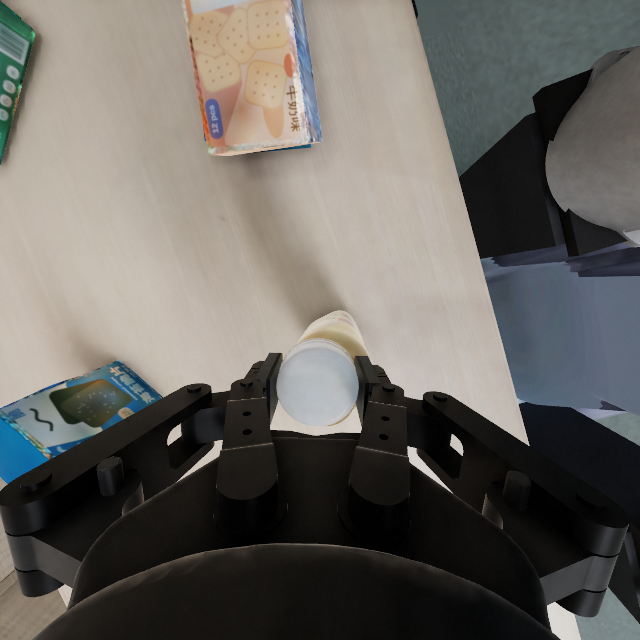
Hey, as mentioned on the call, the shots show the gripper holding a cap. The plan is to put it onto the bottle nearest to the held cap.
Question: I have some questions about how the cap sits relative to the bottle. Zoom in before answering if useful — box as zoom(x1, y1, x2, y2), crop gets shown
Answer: zoom(220, 270, 410, 460)
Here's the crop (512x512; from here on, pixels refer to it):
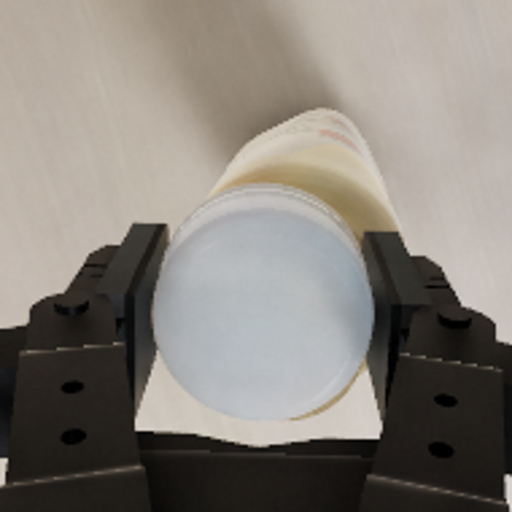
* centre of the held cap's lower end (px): [263, 282]
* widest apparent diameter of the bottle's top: 165 px
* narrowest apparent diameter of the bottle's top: 155 px
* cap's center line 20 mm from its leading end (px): [262, 321]
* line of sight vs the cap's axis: 20°
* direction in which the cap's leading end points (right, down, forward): [0.00, -0.15, 0.99]
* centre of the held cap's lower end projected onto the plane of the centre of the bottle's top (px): [267, 269]
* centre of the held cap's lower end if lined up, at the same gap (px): [278, 360]
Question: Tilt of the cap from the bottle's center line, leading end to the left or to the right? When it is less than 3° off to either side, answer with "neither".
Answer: left
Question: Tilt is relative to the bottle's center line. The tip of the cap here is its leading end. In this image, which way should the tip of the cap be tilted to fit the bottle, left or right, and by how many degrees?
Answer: Right, 5 degrees
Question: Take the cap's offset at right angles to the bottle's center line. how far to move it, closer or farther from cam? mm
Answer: farther, 15.4 mm
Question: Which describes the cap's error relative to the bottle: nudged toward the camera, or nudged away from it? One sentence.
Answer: It's nudged toward the camera.
